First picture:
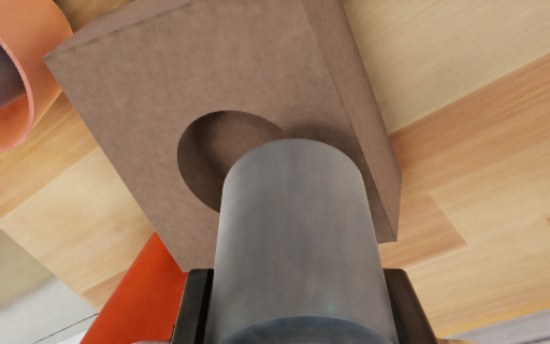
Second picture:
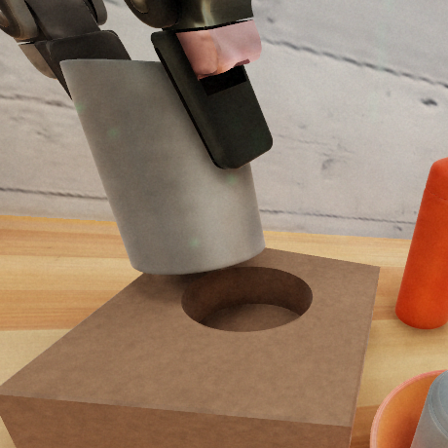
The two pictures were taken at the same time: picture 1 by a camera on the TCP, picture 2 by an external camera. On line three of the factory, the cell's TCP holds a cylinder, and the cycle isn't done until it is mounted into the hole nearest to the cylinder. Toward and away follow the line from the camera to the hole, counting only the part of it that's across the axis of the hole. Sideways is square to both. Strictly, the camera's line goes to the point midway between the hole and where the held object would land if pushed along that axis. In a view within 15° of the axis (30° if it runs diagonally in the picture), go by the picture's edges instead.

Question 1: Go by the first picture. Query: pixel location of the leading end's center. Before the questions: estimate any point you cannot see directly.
(293, 195)
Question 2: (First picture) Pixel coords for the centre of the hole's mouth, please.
(241, 169)
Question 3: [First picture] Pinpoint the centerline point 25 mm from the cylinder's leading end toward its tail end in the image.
(296, 255)
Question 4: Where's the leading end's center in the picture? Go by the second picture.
(203, 253)
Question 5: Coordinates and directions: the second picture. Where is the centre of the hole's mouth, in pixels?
(251, 295)
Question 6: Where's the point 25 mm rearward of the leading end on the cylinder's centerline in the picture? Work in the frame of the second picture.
(185, 186)
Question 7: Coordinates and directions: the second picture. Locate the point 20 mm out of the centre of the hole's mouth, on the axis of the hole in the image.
(250, 249)
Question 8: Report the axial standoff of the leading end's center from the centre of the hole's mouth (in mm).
11.6
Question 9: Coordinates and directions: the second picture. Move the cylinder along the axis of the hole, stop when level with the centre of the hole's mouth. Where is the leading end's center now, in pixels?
(205, 279)
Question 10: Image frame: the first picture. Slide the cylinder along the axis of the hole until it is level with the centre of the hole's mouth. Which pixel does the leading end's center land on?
(300, 173)
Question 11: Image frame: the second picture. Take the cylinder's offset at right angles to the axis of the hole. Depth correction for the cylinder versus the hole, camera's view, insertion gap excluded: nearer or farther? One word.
nearer
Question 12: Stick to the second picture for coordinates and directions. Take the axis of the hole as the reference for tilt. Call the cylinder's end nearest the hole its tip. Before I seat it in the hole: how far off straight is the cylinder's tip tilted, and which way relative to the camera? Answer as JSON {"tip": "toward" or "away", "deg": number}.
{"tip": "toward", "deg": 10.7}
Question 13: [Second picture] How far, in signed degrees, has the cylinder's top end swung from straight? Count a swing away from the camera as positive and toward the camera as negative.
+10.7°
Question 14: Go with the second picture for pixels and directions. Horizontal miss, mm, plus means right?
-15.0 mm
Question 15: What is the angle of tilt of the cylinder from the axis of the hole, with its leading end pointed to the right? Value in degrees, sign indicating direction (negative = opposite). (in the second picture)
8.4
